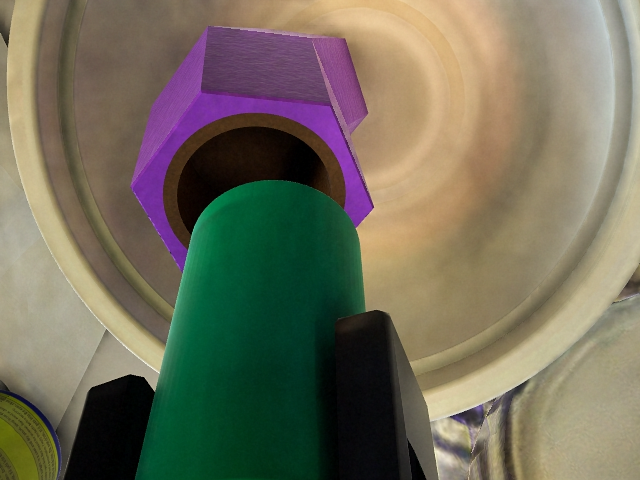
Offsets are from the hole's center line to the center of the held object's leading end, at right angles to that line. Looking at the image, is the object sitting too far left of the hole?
No

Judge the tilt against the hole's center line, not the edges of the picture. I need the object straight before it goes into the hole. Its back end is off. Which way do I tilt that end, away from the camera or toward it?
Toward the camera.

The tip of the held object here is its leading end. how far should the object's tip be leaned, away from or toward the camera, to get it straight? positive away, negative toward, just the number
+5°

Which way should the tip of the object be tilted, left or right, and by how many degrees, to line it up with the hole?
Left, 5 degrees

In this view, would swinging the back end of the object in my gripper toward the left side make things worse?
Yes
